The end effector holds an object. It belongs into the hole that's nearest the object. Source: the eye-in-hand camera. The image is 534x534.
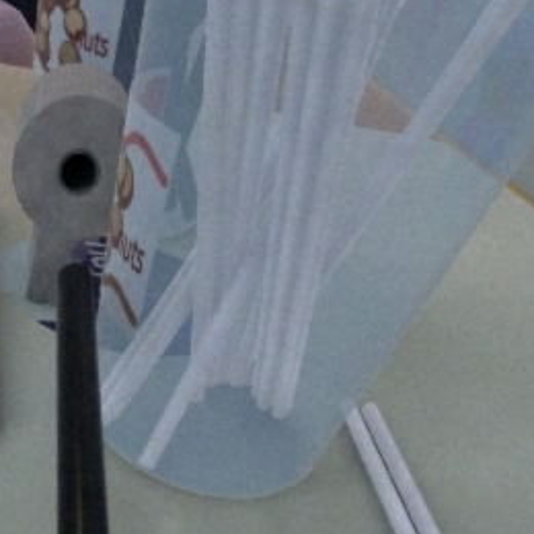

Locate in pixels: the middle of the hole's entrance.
(78, 172)
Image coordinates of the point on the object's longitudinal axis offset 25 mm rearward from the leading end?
(75, 324)
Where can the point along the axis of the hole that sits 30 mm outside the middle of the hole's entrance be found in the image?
(80, 202)
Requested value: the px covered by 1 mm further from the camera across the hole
2.8
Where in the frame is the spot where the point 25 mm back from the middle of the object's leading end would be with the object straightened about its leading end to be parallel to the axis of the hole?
(76, 320)
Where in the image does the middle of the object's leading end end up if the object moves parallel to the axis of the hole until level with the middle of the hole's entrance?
(70, 173)
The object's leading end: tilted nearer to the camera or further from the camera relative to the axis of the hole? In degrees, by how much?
2° nearer
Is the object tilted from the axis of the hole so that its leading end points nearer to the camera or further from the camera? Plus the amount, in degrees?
2° nearer
